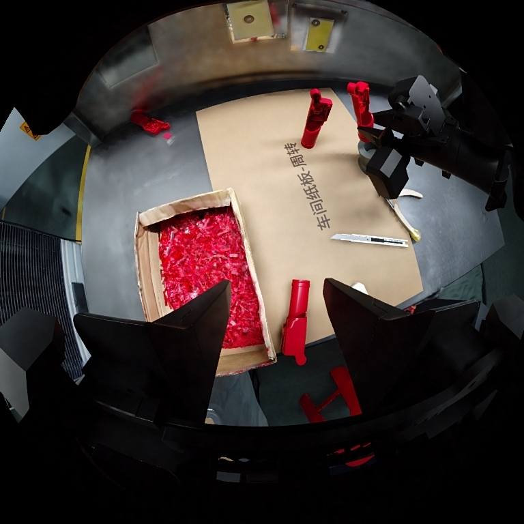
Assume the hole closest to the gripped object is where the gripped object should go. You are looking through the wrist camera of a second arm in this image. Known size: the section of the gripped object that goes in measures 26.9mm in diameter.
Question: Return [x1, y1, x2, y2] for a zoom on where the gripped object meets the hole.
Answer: [320, 70, 420, 170]
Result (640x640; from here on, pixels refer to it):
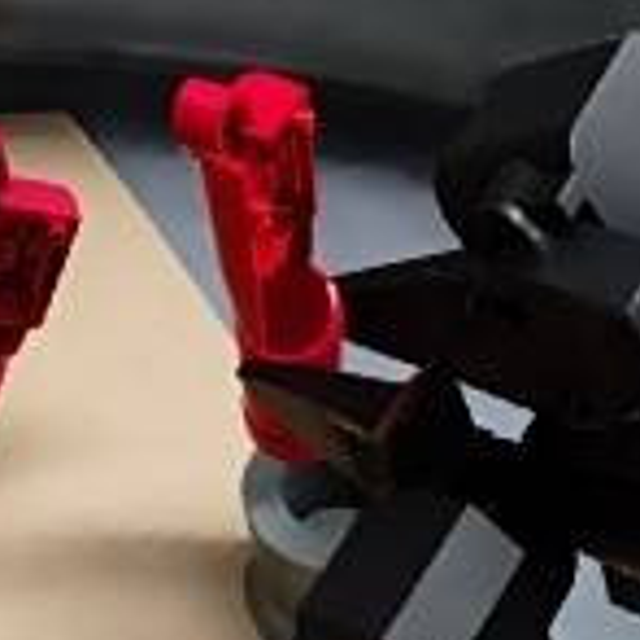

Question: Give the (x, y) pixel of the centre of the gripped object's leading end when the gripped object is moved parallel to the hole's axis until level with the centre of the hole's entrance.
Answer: (300, 456)

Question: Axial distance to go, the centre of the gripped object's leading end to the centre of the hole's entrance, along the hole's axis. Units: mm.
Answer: 14.3 mm

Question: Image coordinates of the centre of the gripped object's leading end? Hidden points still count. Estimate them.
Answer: (293, 425)

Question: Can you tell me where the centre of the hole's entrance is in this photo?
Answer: (332, 488)

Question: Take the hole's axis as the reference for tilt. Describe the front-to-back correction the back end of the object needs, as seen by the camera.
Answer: Leaning away from the camera

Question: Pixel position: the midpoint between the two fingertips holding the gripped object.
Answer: (271, 347)

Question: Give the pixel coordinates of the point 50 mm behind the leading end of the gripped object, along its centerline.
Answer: (286, 307)

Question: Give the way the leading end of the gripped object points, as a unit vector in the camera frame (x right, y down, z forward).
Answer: [0.46, 0.01, 0.89]

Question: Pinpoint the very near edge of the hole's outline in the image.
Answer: (340, 533)

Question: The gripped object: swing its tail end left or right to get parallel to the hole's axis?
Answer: Left

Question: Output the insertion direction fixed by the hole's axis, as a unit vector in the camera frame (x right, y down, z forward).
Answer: [0.54, 0.08, 0.84]

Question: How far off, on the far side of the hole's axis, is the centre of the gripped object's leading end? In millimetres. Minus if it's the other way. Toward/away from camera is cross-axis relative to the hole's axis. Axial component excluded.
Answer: 11.7

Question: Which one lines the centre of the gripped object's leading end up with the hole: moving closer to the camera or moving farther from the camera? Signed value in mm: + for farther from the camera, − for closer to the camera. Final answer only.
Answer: -11.7
